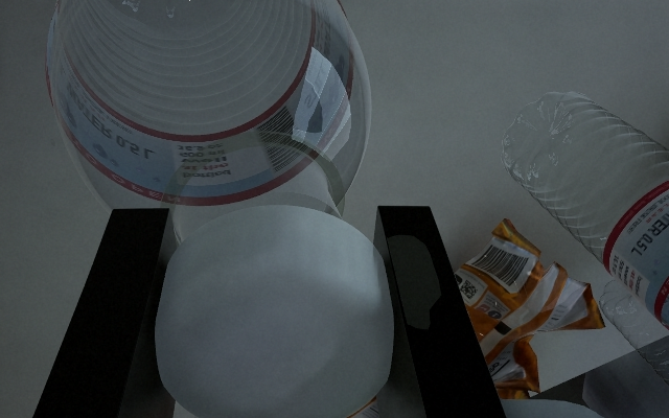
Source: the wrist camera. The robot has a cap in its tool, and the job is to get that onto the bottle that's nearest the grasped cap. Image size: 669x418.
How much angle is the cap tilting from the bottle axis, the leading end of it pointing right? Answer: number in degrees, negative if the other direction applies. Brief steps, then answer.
Leading end at [278, 294]
10 mm back along its center line: [277, 355]
If it were straight, that would be at [297, 356]
The difference has a component of 18.8 px left
At about 8.93 px/mm, that's 18.8 / 8.93 = 2.1 mm
Its rear end leans asin(2.1 / 10) = 12° that way, so its leading end points right
Answer: +12
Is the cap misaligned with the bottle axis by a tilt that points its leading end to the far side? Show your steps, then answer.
Leading end at [278, 294]
10 mm back along its center line: [277, 355]
If it were straight, that would be at [297, 356]
The difference has a component of 5.0 px to the near side
At about 5.44 px/mm, that's 5.0 / 5.44 = 0.9 mm
Its rear end leans asin(0.9 / 10) = 5° that way, so its leading end points to the far side
Answer: yes
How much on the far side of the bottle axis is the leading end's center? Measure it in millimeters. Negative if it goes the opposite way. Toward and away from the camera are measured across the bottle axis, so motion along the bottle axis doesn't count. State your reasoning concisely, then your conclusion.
Leading end at [278, 294], bottle at [270, 260]
Gap along the axis ≈ 6.2 mm
Pushed straight on, it lands at [268, 262]
Its miss has a component of 1.7 px to the far side
Scale that way ≈ 5.36 px/mm
Offset = 1.7 / 5.36 = 0.3 mm
Answer: +0.3
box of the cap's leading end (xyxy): [164, 202, 388, 368]
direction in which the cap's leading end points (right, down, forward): [-0.07, -0.57, 0.82]
